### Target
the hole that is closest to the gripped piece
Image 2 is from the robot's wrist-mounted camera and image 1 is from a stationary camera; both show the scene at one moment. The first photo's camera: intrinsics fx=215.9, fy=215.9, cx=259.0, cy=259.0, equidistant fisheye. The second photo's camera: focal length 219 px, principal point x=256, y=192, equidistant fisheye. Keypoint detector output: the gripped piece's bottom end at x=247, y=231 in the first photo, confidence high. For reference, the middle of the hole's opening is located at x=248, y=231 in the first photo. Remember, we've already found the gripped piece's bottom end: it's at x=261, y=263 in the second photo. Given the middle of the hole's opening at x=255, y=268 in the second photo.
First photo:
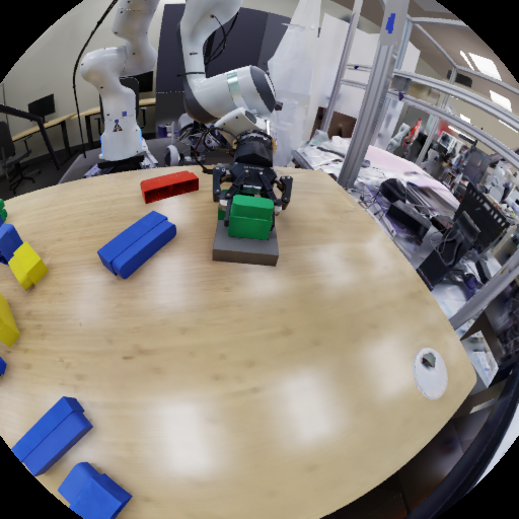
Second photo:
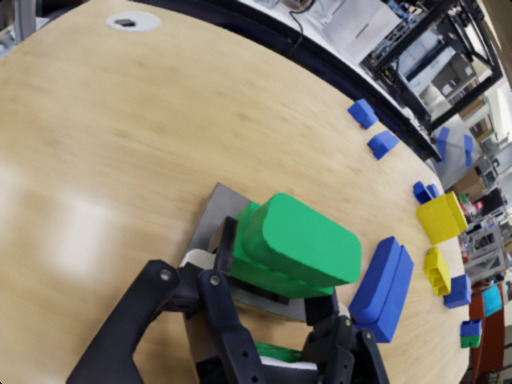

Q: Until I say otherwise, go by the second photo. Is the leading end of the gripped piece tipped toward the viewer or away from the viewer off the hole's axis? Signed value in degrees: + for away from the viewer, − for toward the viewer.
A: 1
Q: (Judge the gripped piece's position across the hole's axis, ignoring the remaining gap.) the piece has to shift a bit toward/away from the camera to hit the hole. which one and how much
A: toward, 3.6 mm
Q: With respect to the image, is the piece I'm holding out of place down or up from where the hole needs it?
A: up
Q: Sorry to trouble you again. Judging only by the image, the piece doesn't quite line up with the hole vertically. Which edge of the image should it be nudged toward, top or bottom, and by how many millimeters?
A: Bottom, 2.2 mm
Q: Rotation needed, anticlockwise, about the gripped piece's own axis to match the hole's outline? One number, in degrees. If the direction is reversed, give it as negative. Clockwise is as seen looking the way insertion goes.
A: 0
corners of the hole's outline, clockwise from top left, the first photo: x=229, y=223, x=267, y=227, x=268, y=240, x=227, y=236
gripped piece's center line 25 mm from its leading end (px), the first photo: x=250, y=219
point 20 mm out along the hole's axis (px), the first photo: x=250, y=222
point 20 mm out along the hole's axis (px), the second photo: x=271, y=264
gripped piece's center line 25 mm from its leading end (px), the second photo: x=282, y=256
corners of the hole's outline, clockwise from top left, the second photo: x=220, y=226, x=297, y=264, x=288, y=306, x=201, y=272
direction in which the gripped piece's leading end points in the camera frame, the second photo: [-0.46, 0.44, 0.78]
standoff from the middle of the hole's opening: 3.2 mm
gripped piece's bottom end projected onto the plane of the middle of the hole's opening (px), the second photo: x=258, y=264
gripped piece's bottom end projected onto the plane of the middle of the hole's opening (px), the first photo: x=247, y=233
